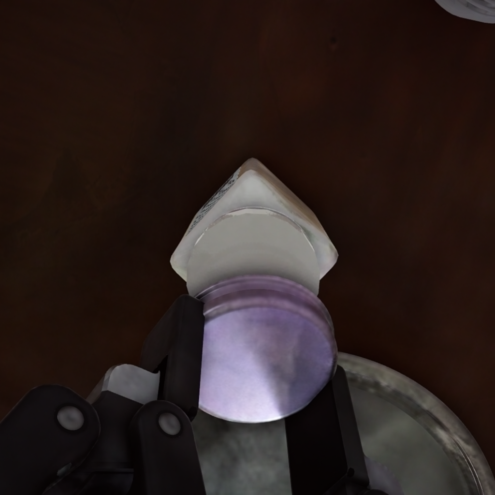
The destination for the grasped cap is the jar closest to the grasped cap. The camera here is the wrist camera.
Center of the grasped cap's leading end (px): [252, 340]
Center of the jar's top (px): [252, 279]
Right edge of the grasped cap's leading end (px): [333, 337]
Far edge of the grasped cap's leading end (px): [248, 399]
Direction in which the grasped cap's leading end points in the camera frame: [-0.08, -0.51, 0.85]
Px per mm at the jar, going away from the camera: 3.3
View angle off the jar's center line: 16 degrees
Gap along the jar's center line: 12.0 mm
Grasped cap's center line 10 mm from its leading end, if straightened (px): [252, 354]
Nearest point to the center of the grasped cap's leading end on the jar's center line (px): [252, 291]
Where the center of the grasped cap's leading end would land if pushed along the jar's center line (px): [253, 325]
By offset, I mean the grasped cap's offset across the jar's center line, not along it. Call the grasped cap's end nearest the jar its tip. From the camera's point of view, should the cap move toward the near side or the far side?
Toward the near side.
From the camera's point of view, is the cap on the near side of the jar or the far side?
The far side.
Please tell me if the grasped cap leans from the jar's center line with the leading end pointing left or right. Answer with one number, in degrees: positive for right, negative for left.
-6
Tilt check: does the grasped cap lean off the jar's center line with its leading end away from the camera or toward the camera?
Toward
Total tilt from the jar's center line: 19 degrees
